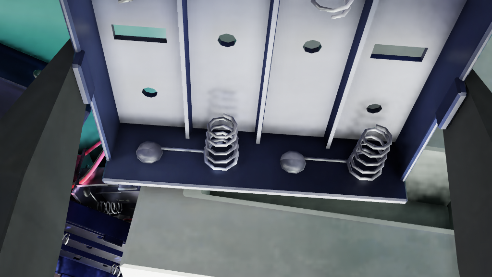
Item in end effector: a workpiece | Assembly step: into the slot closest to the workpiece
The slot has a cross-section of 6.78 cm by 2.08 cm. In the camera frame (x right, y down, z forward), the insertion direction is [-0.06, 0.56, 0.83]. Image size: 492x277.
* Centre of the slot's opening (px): [349, 175]
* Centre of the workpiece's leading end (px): [256, 163]
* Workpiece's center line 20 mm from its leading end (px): [264, 106]
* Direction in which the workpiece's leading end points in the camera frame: [-0.06, 0.57, 0.82]
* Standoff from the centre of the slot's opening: 0.0099 m
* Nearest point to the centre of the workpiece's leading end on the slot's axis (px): [359, 153]
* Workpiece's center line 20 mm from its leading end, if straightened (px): [264, 107]
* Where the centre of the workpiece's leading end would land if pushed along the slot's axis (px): [253, 185]

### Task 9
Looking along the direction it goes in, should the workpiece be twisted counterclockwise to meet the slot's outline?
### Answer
No.

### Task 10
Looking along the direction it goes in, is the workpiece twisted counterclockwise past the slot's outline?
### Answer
Yes.

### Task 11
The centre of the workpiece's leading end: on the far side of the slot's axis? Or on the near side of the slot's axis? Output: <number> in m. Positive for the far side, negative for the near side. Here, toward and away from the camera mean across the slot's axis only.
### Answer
-0.0105

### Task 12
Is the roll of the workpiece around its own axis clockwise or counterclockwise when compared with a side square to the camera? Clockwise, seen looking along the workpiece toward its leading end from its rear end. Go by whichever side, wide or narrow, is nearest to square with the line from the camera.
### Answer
Counterclockwise
